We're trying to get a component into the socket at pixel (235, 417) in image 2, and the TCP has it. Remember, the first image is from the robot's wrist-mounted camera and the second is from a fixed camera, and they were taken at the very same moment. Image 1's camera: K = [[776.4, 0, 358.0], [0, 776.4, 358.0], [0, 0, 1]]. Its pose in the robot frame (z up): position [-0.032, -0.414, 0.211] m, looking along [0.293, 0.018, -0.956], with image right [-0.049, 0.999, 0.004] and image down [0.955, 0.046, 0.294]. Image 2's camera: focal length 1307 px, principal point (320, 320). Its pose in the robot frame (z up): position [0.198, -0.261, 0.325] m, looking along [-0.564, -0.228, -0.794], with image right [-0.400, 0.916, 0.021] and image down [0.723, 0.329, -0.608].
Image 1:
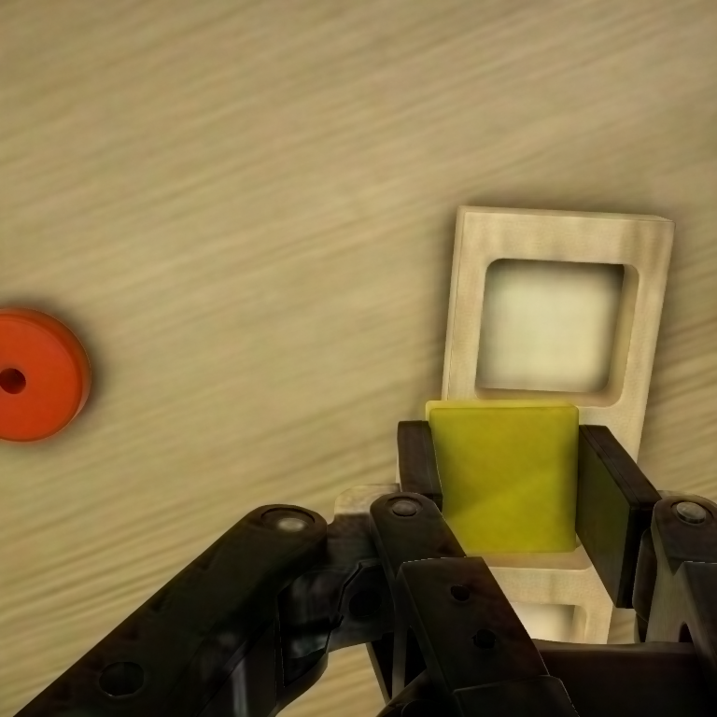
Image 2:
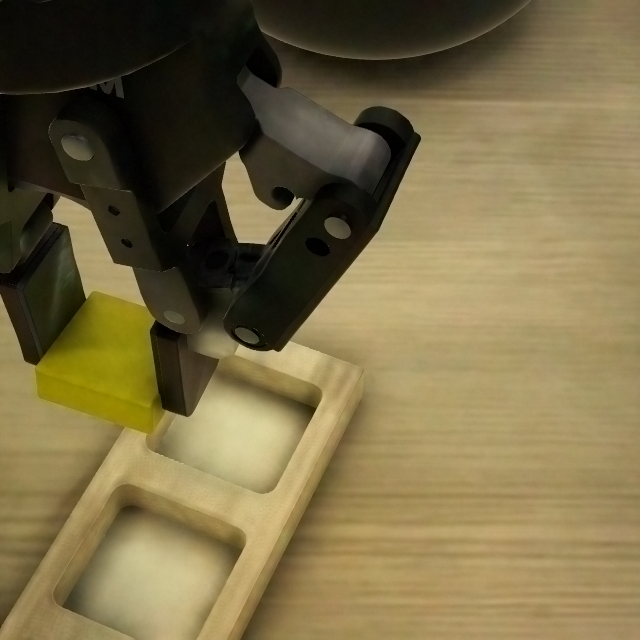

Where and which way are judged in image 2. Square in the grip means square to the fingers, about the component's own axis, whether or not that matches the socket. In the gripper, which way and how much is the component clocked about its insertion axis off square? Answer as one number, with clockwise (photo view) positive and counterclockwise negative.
-1.6°
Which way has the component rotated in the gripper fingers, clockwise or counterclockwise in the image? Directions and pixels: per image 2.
Counterclockwise
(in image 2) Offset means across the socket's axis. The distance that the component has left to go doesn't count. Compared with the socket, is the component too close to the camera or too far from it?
Too close
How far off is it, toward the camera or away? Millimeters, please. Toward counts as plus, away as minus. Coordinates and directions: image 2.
+7.6 mm
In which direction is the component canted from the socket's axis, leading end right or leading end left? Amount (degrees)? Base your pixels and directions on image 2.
5.2° left
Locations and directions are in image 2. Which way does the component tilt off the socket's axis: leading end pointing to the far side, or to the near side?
Near side
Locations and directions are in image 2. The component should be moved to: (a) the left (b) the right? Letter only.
b
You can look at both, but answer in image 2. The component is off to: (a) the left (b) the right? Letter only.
a
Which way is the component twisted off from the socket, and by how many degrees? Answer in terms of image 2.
Counterclockwise, 3.5°
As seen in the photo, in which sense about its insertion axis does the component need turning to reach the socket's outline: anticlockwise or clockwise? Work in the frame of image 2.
clockwise
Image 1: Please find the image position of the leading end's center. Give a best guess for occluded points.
(494, 468)
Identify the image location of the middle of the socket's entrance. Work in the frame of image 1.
(555, 335)
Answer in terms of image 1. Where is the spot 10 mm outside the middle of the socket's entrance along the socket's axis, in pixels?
(565, 345)
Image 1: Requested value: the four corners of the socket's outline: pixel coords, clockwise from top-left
(487, 257), (642, 265), (619, 408), (472, 401)
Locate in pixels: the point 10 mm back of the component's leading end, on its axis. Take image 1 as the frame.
(503, 481)
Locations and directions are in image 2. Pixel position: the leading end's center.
(121, 375)
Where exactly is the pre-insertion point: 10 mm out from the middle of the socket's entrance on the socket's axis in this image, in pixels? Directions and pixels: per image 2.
(234, 397)
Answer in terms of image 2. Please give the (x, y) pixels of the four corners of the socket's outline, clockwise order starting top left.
(203, 343), (327, 389), (269, 498), (139, 446)
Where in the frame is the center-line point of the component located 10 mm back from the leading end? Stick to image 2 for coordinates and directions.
(120, 347)
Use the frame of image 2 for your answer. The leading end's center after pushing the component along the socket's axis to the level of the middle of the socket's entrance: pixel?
(135, 452)
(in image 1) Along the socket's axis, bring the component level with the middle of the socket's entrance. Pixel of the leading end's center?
(471, 409)
